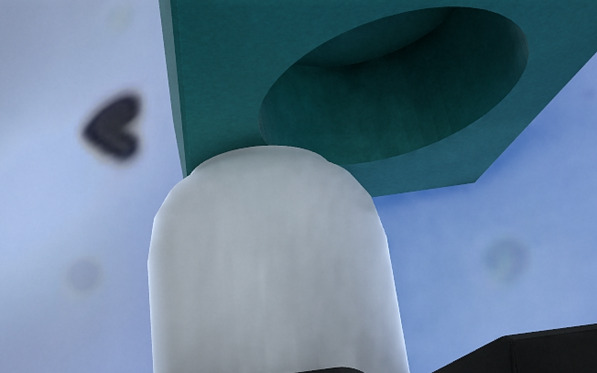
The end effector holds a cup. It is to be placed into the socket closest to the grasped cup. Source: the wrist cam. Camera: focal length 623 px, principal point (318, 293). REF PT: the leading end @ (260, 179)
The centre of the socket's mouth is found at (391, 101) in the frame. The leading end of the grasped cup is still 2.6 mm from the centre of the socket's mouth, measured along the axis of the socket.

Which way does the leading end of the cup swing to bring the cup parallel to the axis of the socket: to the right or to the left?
Left

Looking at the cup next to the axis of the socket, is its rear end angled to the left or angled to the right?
Left

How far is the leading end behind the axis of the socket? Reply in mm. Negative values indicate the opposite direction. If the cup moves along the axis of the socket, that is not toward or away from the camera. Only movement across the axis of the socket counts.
19

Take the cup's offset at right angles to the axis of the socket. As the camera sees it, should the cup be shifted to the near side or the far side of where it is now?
the near side

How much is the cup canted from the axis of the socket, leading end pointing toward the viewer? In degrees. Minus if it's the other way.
-1
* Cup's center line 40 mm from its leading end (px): (277, 325)
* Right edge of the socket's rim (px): (525, 67)
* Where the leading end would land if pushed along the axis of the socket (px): (258, 170)
